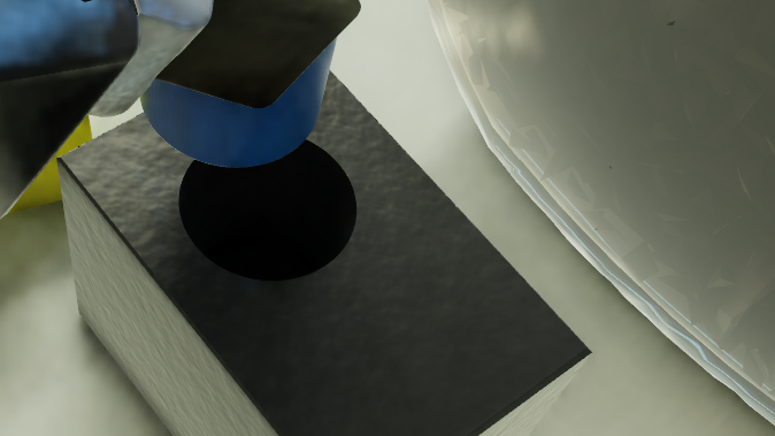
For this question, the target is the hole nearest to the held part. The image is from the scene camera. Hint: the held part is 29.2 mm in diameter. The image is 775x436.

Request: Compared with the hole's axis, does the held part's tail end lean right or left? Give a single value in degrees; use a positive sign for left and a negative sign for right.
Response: -2
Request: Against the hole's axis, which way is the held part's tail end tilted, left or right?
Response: Right
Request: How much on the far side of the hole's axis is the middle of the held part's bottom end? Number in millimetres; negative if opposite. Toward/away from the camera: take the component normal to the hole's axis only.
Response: 7.5
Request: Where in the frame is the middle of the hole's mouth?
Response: (268, 202)
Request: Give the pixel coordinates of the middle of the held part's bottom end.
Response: (230, 94)
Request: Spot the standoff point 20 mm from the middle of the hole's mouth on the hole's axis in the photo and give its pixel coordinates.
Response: (279, 130)
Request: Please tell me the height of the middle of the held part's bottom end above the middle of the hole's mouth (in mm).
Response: 17.9
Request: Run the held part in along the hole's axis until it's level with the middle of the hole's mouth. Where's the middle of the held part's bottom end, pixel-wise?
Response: (224, 161)
